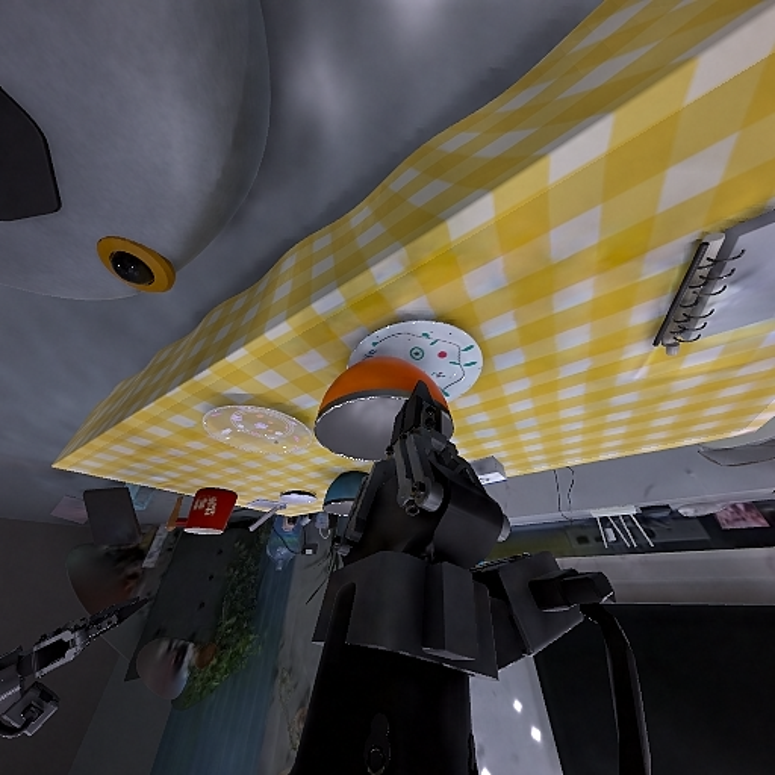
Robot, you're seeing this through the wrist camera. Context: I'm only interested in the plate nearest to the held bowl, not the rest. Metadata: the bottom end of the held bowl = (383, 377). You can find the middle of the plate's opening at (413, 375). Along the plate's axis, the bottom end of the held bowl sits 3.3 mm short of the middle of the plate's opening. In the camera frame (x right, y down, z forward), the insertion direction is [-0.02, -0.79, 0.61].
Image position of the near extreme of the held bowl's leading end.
(380, 354)
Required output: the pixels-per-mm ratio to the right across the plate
0.9
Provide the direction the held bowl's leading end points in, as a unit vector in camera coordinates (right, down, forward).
[-0.02, -0.79, 0.61]
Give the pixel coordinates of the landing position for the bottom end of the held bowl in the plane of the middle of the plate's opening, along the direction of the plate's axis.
(383, 375)
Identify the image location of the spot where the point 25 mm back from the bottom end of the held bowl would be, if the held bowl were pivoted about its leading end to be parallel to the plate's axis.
(383, 397)
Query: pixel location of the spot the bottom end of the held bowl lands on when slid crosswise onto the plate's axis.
(414, 377)
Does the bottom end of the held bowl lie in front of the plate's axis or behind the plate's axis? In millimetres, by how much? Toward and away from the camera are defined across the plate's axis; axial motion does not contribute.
Hard to tell from this view: somewhere between 5.0 mm in front and 7.0 mm behind. I'd look again from closer, or from another side.
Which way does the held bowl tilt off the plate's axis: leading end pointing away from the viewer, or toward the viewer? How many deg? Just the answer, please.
0 degrees
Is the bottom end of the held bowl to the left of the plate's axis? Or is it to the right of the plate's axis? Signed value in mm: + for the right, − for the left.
-32.1
